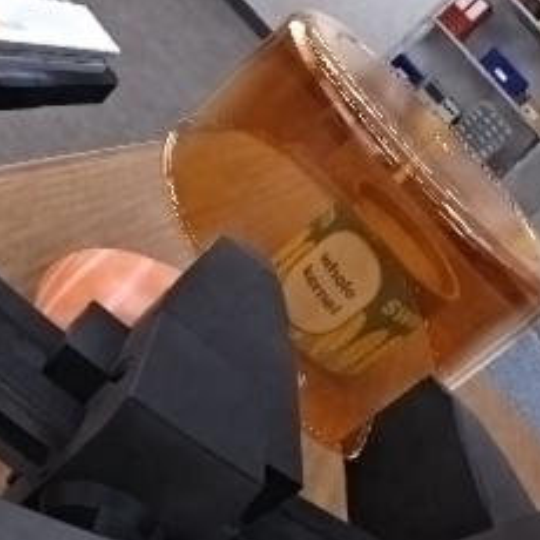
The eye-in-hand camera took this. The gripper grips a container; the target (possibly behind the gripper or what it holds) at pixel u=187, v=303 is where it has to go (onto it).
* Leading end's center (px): (314, 258)
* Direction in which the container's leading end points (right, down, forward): [-0.70, 0.66, 0.28]
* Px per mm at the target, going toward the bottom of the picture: 4.0
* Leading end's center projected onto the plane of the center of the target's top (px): (214, 343)
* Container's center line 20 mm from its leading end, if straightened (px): (380, 200)
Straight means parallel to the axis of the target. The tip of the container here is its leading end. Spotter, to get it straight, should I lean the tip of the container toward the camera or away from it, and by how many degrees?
Toward the camera, 2°
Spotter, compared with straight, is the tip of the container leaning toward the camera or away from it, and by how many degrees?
Away from the camera, 2°
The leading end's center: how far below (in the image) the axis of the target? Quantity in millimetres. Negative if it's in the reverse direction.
12
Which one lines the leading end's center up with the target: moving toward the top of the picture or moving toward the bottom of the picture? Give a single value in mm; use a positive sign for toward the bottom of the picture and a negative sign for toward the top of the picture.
-12
